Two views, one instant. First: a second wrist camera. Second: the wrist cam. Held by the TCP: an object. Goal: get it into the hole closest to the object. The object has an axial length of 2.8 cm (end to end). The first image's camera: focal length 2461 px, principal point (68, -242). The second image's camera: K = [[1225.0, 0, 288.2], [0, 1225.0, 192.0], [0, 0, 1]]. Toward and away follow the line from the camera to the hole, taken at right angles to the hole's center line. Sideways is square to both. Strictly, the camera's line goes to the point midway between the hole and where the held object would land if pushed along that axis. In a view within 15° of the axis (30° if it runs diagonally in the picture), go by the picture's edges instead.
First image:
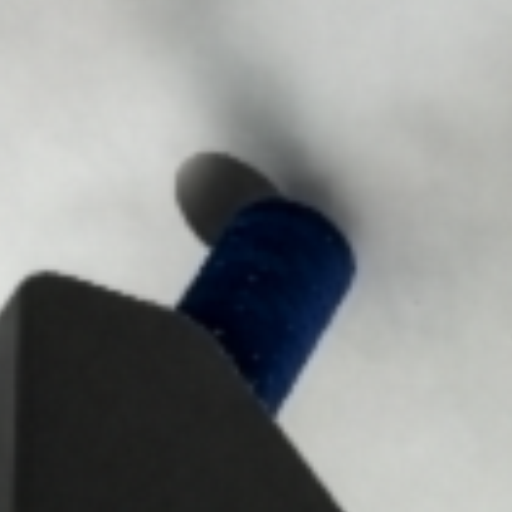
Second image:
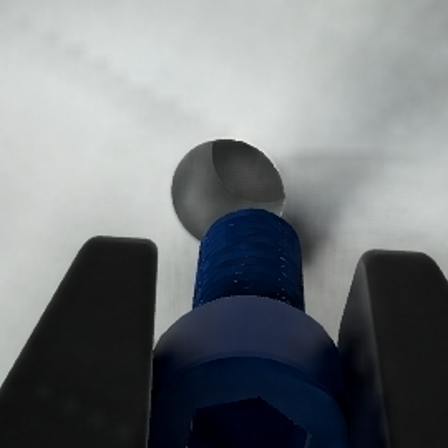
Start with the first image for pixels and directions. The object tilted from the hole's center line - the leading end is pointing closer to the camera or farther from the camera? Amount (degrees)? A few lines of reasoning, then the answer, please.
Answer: If it were straight, the object would be seen about 53° from end-on
It's seen about 42° from end-on
Its rear end leans 53 - 42 = 11° closer to the camera, so its leading end points farther from the camera
Answer: Farther, 11°
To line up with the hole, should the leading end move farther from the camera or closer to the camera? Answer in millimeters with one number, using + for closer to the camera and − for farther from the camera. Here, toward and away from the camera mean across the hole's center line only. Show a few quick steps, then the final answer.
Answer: The first image: leading end at (292, 251), hole at (235, 214)
The second image: leading end at (250, 252), hole at (227, 195)
Let g be the gap along the axis, d the offset away from the first image's camera, and s the offset to the right in the first image
s ≈ 4.0 mm
In the first image it looks -0.6 mm out along the axis: 0.8 g + 0.6 d - 0.01 s = -0.6
In the second image it looks 4.3 mm across the axis (right is positive): -0.84 d + 0.54 s = 4.3
Solving: g = 1.2 mm, d = -2.5 mm
Answer: -2.5
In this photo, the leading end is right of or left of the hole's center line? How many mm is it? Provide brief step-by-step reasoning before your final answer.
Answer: Leading end at (292, 251), hole at (235, 214)
Gap along the axis ≈ 1.2 mm
Pushed straight in, it lands at (302, 239)
Its miss has a component of 67.2 px right
Scale that way ≈ 16.61 px/mm
Offset = 67.2 / 16.61 = 4.0 mm
Answer: Right, 4.0 mm
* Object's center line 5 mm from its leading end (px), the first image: (262, 299)
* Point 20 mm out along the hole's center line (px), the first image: (51, 430)
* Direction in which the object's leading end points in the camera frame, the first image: [0.43, -0.41, 0.81]
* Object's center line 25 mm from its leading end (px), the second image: (245, 421)
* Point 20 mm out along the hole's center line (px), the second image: (160, 277)
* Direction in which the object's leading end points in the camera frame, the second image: [-0.02, -0.36, 0.93]
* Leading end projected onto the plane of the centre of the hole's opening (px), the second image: (253, 248)
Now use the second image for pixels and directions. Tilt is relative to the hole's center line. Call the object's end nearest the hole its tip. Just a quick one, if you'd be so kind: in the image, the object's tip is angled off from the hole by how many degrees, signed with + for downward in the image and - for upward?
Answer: -6°
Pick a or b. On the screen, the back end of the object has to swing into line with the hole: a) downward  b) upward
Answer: b
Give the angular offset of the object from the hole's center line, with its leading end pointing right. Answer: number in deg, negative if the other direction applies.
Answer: -11
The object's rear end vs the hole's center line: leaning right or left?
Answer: Right
